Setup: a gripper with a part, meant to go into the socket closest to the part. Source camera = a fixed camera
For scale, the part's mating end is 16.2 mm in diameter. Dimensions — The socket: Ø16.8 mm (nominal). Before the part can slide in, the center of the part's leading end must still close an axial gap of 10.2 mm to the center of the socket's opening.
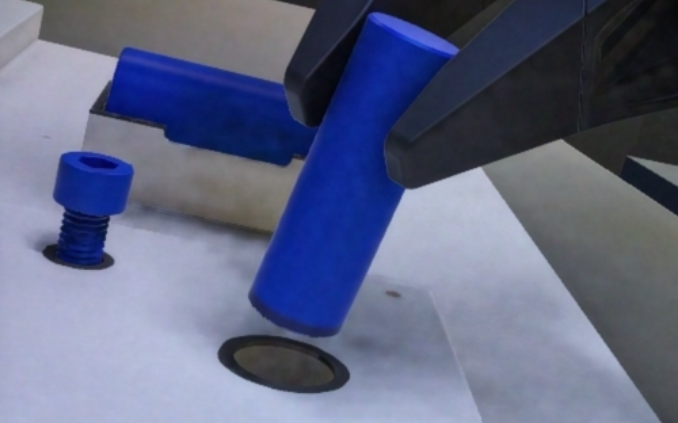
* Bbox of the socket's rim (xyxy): [234, 340, 334, 386]
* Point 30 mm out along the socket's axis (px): [327, 194]
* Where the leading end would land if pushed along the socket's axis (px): [279, 369]
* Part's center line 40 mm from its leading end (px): [392, 92]
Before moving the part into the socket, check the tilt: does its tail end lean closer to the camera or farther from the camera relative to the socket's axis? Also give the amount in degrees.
Closer, 2 degrees
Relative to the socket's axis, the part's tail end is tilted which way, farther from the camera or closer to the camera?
Closer
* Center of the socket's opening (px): [284, 362]
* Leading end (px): [294, 313]
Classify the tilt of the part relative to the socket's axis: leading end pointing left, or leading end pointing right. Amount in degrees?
Left, 9 degrees
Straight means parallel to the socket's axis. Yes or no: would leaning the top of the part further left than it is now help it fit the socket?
yes
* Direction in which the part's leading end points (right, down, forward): [-0.42, 0.88, 0.22]
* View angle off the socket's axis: 67 degrees
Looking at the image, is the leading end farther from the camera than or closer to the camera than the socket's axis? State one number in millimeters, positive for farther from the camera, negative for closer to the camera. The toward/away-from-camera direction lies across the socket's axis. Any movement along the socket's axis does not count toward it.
-3.2
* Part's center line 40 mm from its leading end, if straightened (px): [354, 76]
